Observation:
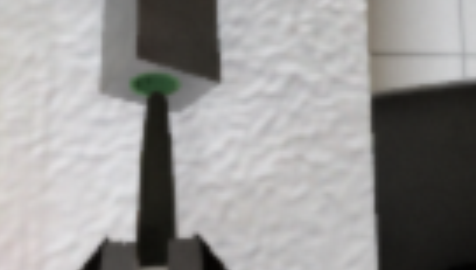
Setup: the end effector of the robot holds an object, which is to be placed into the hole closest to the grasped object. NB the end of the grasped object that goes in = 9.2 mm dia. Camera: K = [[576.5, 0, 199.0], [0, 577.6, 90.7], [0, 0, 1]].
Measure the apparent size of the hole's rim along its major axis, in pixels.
42 px
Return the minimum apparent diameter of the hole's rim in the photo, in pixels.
20 px
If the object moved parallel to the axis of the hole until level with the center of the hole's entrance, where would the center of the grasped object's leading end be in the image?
x=156, y=79
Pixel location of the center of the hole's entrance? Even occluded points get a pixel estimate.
x=154, y=85
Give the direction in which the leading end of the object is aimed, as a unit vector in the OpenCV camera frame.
[-0.04, -0.88, 0.47]
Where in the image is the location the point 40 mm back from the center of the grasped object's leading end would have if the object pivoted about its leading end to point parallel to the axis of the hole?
x=157, y=259
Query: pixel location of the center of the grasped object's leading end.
x=156, y=94
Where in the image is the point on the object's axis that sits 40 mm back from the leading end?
x=156, y=260
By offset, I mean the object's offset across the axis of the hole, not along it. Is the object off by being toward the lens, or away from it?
Toward the lens, 3 mm.
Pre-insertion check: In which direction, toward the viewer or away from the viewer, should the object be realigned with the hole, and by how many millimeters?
Away from the viewer, 3 mm
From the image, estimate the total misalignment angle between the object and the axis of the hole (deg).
0°
